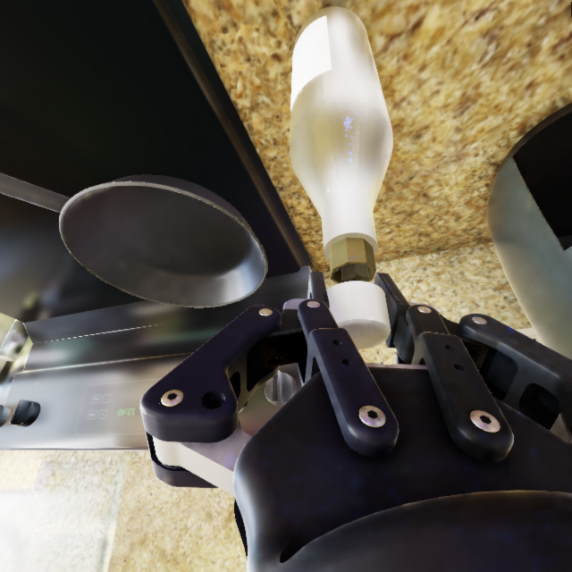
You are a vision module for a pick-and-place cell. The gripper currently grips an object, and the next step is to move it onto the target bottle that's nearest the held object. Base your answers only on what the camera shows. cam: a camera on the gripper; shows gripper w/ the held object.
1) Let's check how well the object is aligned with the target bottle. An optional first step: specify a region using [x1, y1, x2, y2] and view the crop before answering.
[280, 190, 450, 360]
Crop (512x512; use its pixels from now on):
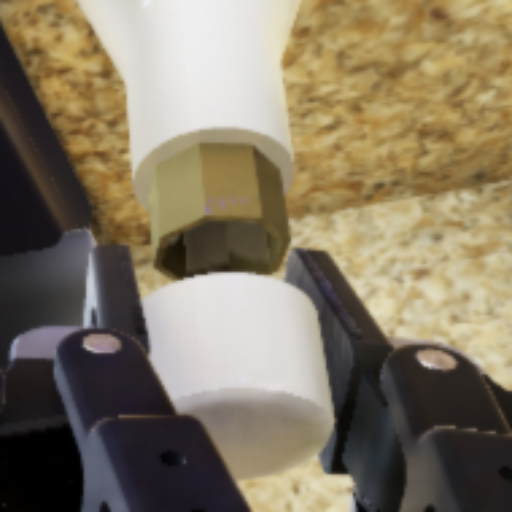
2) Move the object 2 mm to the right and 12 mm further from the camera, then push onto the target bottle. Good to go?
Not yet. Tilt the object's rear end 4° further from the camera, pivoting on its leading end. Then make that move, and push it straight on.
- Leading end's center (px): [218, 330]
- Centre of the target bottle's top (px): [220, 254]
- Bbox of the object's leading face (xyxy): [123, 272, 318, 380]
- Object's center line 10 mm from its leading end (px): [224, 384]
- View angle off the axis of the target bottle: 56°
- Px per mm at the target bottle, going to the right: 5.6
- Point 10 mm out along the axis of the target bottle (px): [225, 301]
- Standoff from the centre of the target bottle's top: 23 mm
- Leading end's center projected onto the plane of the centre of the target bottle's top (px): [207, 216]
